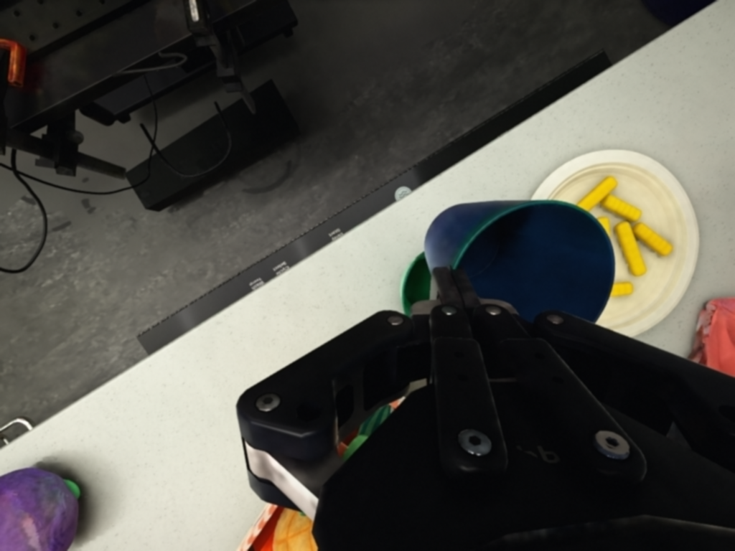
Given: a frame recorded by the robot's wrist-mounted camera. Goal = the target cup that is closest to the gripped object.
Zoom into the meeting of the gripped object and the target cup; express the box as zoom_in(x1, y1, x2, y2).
zoom_in(200, 40, 590, 430)
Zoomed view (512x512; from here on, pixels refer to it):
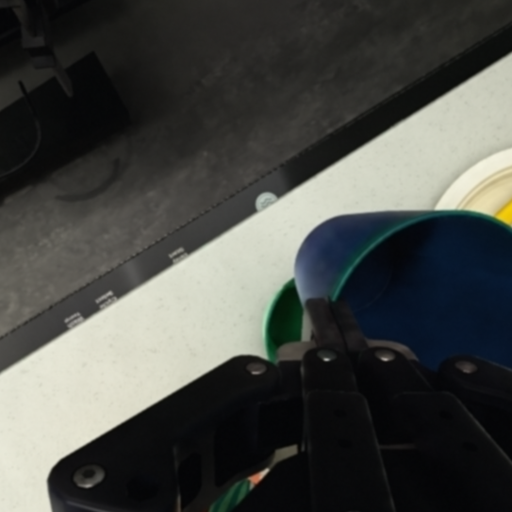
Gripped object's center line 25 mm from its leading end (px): [365, 280]
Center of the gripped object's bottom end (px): [344, 266]
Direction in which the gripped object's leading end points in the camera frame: [-0.14, -0.33, 0.93]
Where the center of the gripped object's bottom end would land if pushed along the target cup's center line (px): [329, 266]
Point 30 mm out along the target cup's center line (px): [356, 343]
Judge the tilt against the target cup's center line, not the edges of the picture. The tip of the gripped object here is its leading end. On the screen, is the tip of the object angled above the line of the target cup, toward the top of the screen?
Yes
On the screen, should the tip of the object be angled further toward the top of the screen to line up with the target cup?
No
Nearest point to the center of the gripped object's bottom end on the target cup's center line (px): [351, 341]
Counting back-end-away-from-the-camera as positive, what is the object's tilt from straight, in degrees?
6 degrees
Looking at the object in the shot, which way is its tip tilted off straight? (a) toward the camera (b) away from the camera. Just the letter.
a
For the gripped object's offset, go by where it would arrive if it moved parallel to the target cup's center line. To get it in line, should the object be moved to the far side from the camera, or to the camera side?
To the far side from the camera, 10.9 mm.
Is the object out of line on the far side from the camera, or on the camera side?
On the camera side, 10.9 mm.
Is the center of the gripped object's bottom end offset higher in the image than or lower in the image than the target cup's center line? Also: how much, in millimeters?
35.5 mm higher
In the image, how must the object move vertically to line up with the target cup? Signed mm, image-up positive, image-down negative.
-35.5 mm
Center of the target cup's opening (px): [336, 335]
